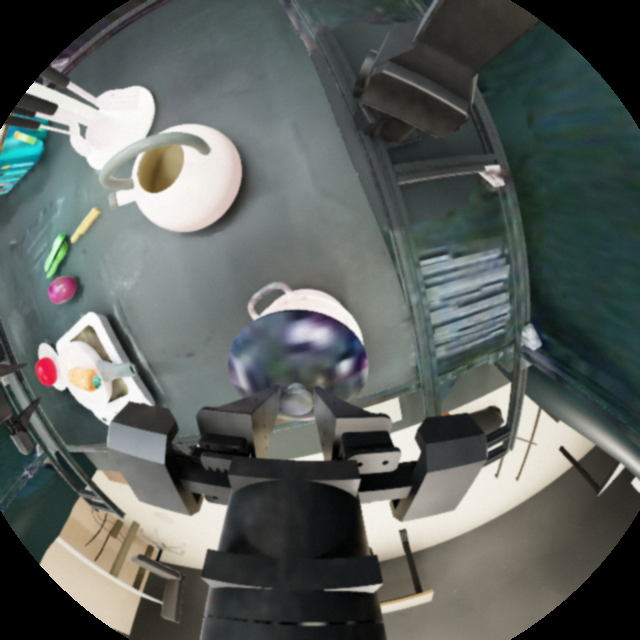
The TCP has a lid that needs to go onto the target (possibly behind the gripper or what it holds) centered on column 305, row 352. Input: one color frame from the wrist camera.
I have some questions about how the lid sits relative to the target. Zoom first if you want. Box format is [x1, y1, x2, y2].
[170, 240, 420, 490]
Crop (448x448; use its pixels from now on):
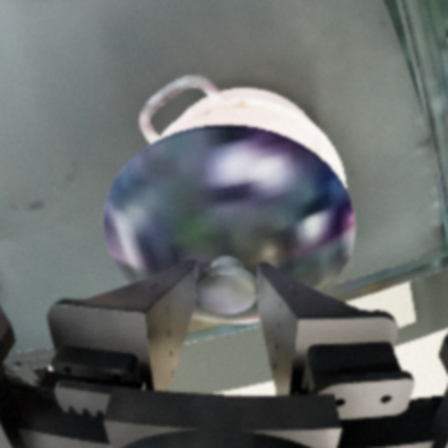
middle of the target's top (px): [243, 202]
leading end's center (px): [228, 238]
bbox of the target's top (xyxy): [140, 98, 346, 287]
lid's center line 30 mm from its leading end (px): [226, 286]
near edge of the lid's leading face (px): [235, 124]
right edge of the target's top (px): [346, 207]
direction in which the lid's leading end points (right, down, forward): [-0.04, -0.46, 0.88]
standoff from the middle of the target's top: 39.6 mm
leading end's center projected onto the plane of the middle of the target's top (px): [232, 202]
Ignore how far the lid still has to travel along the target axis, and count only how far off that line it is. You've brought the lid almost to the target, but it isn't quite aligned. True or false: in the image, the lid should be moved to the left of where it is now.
False
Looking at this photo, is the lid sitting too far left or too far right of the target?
It's sitting too far left.
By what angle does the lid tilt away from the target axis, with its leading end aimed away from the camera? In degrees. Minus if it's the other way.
-10
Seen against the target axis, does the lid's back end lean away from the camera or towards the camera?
away
